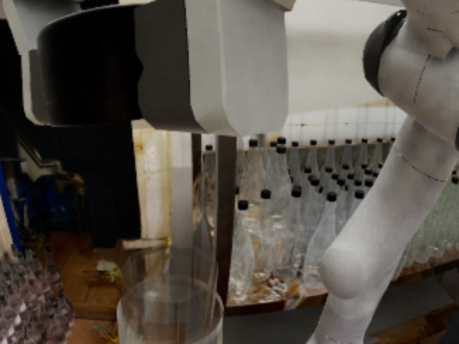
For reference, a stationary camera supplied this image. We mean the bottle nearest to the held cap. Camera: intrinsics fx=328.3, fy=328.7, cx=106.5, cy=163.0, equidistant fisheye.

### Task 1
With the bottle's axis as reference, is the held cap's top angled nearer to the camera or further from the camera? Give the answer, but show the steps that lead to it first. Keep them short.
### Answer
If it were straight, the held cap would be seen about 81° from end-on
It's seen about 85° from end-on
Its top leans 85 - 81 = 4° further from the camera, so its lower end points nearer to the camera
Answer: Further

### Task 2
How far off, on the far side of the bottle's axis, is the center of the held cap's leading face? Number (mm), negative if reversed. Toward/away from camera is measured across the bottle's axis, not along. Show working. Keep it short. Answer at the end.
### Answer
Lower end at x=126, y=112, bottle at x=169, y=269
Gap along the axis ≈ 38.2 mm
Pushed straight on, it lands at x=141, y=276
Its miss has a component of 4.8 px nearer to the camera
Scale that way ≈ 2.54 px/mm
Offset = 4.8 / 2.54 = 1.9 mm
Answer: -1.9
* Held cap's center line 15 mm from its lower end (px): x=115, y=34
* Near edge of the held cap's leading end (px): x=122, y=122
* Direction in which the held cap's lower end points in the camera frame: [0.14, 0.96, 0.24]
